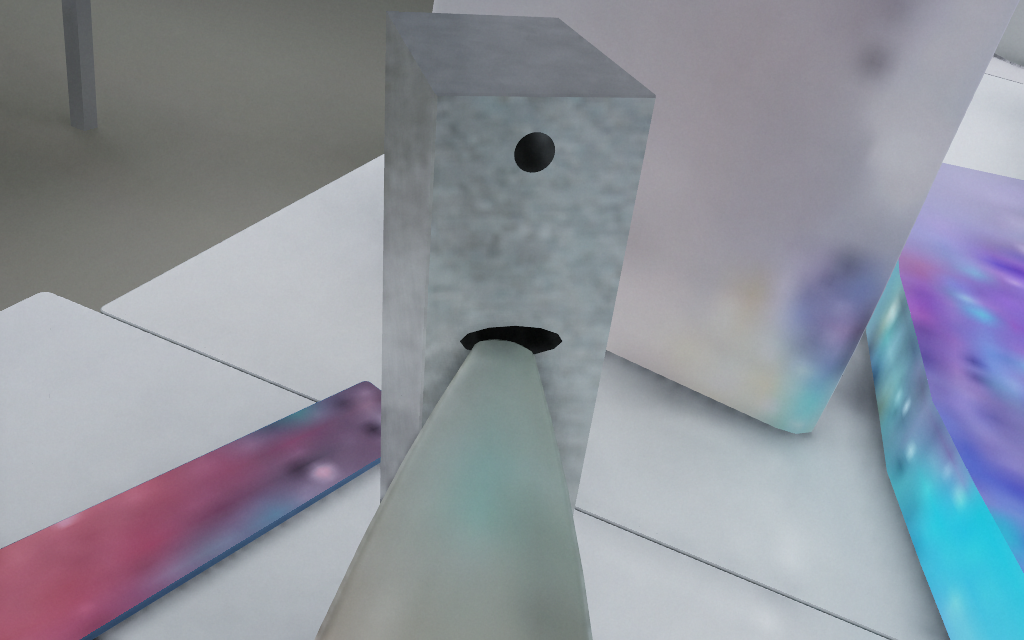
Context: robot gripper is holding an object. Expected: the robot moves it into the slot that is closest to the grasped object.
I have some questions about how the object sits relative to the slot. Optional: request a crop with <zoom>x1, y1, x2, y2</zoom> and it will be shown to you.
<zoom>330, 160, 810, 640</zoom>
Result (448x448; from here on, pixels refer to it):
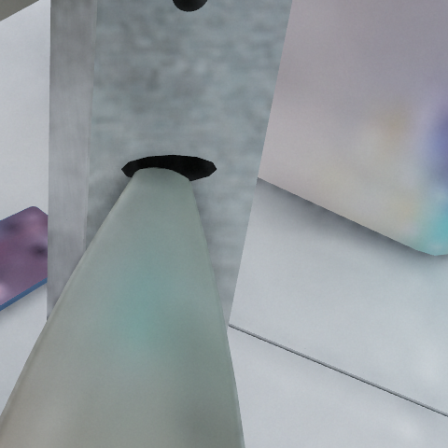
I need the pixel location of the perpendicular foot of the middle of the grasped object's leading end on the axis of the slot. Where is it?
[177, 185]
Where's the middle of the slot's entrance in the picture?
[170, 169]
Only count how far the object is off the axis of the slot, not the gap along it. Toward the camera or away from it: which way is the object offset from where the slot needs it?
Toward
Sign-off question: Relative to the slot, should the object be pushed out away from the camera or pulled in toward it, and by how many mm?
Out away from the camera, 2.8 mm
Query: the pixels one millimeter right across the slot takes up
7.6
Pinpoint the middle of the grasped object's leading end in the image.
[163, 172]
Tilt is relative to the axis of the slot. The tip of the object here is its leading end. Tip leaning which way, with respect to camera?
Away from the camera.
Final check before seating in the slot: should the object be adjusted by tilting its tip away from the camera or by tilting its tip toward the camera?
It should be adjusted by tilting its tip 10° toward the camera.
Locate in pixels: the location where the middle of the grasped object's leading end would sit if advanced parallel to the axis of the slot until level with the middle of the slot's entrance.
[156, 156]
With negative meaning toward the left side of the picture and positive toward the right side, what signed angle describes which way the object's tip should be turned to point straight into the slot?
-17°
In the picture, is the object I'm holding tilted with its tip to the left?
No
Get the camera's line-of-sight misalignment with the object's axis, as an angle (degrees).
33
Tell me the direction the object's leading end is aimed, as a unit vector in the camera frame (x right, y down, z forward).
[0.08, -0.51, 0.85]
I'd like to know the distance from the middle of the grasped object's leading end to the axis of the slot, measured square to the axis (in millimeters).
2.9
